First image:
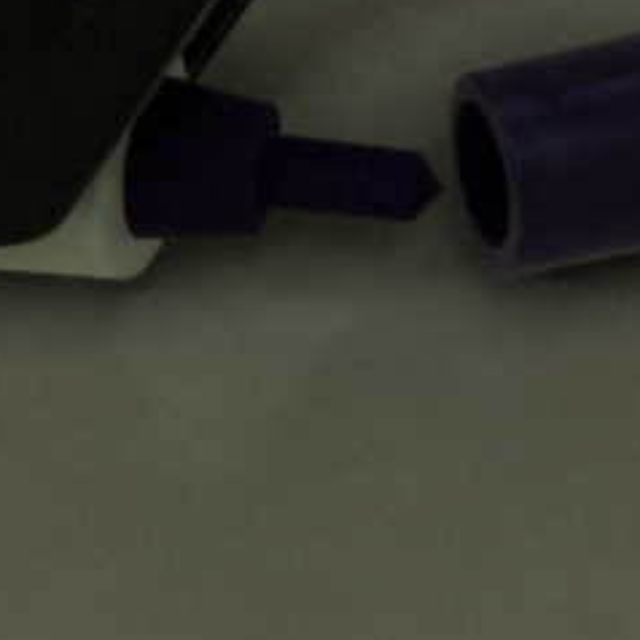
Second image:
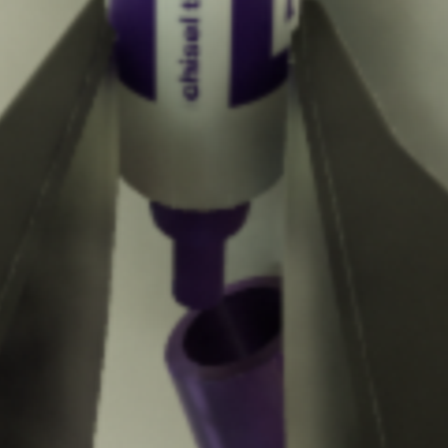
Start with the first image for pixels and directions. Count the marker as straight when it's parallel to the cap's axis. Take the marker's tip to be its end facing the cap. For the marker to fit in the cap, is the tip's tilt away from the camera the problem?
No

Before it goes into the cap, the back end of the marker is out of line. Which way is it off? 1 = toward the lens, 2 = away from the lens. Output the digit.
2

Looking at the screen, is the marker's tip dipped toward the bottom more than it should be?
Yes

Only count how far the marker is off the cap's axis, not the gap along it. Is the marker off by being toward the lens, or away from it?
Toward the lens, 2.5 mm.
